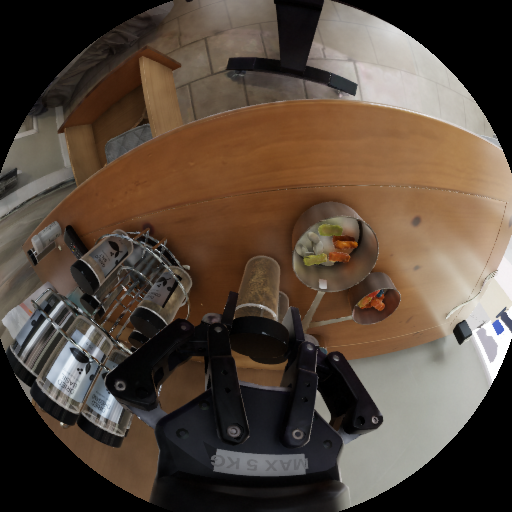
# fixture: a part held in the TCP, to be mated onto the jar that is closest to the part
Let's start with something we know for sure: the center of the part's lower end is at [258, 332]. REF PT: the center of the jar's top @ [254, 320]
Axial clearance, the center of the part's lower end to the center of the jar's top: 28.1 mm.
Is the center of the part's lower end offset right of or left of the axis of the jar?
Right

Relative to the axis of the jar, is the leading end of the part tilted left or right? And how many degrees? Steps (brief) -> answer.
Leading end at [258, 332]
10 mm back along its center line: [256, 344]
If it were straight, that would be at [256, 344]
The difference has a component of 0.2 px left
At about 1.43 px/mm, that's 0.2 / 1.43 = 0.1 mm
Its back end leans asin(0.1 / 10) = 1° that way, so its leading end points right
Answer: Right, 1 degree

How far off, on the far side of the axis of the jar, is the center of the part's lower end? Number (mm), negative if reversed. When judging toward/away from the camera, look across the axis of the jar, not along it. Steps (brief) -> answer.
Leading end at [258, 332], jar at [254, 320]
Gap along the axis ≈ 28.1 mm
Pushed straight on, it lands at [262, 304]
Its miss has a component of 17.2 px toward the camera
Scale that way ≈ 0.68 px/mm
Offset = 17.2 / 0.68 = 25.3 mm
Answer: -25.3

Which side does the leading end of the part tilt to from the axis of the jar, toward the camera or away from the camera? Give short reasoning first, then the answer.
If it were straight, the part would be seen about 58° from end-on
It's seen about 62° from end-on
Its back end leans 62 - 58 = 4° away from the camera, so its leading end points toward the camera
Answer: Toward

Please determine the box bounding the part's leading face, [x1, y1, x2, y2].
[228, 315, 289, 345]

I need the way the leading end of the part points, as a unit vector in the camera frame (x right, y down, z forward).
[0.15, -0.61, 0.77]

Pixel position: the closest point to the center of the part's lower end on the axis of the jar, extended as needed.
[249, 346]
